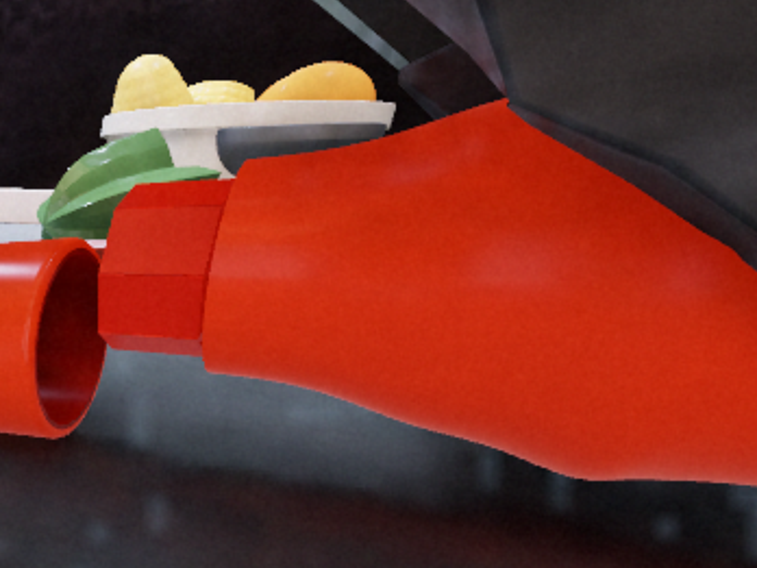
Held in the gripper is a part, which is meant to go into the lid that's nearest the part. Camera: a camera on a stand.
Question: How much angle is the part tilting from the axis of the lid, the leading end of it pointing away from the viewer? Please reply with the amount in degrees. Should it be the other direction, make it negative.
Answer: -4
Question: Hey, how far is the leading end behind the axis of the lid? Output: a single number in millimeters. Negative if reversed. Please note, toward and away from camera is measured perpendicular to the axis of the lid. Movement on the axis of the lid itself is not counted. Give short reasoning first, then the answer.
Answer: Leading end at (123, 269), lid at (74, 341)
Gap along the axis ≈ 3.0 mm
Pushed straight in, it lands at (92, 270)
Its miss has a component of 11.3 px away from the viewer
Scale that way ≈ 3.8 px/mm
Offset = 11.3 / 3.8 = 3.0 mm
So: 3.0
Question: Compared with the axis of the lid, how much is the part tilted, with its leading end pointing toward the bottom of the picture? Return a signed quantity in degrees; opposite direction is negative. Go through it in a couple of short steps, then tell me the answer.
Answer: Leading end at (123, 269)
30 mm back along its center line: (571, 273)
If it were straight, that would be at (580, 251)
The difference has a component of 21.8 px toward the bottom of the picture
At about 14.95 px/mm, that's 21.8 / 14.95 = 1.5 mm
Its rear end leans asin(1.5 / 30) = 3° that way, so its leading end points toward the top of the picture
So: -3
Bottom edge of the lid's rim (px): (66, 425)
